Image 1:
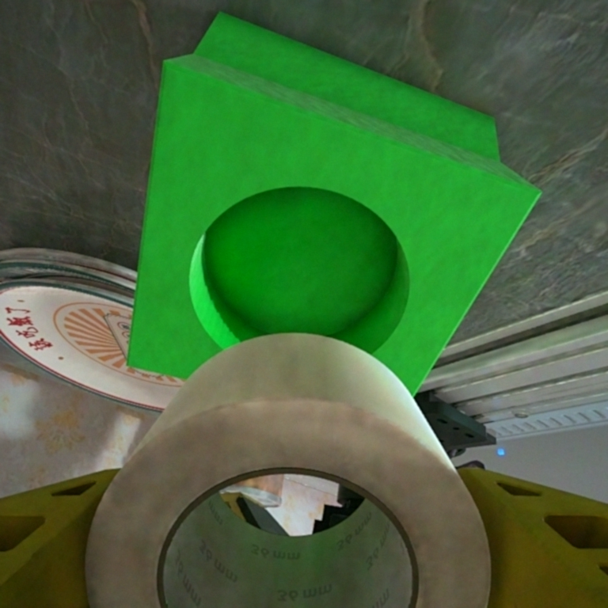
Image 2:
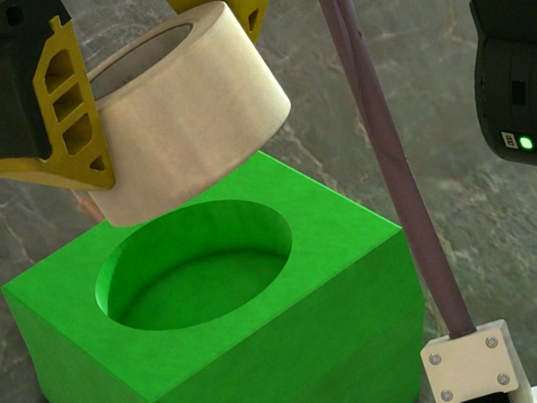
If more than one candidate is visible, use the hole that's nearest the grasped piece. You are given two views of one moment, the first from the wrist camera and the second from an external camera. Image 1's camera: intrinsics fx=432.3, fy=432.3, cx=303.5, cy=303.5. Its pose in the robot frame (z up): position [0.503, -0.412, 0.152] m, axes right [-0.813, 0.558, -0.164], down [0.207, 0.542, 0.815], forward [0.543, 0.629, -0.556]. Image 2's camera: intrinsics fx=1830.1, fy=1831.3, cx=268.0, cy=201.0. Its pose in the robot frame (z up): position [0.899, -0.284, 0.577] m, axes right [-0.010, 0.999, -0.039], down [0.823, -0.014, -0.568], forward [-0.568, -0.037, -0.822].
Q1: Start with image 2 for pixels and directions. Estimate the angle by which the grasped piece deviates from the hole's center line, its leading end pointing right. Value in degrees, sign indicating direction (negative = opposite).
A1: 13
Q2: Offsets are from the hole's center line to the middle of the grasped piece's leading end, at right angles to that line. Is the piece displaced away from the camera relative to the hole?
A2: No
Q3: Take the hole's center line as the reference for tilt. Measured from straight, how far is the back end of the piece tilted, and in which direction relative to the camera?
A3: 17°, away from the camera
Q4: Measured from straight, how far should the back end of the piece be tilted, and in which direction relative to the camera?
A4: 17°, toward the camera
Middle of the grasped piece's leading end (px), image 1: (293,462)
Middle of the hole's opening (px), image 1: (299,294)
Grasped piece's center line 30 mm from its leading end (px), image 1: (289,556)
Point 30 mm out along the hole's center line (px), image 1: (297,357)
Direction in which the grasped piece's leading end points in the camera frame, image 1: [0.00, -0.19, 0.98]
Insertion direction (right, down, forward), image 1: [0.01, -0.54, 0.84]
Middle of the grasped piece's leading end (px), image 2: (199,161)
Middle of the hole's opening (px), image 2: (193,262)
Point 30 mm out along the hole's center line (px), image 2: (165,189)
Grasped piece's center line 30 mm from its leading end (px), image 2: (145,81)
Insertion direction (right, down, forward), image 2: [0.27, 0.79, 0.55]
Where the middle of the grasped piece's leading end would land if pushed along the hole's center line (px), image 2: (241,275)
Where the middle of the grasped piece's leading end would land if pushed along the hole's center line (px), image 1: (297,348)
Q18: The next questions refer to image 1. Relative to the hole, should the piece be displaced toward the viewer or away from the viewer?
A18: Toward the viewer
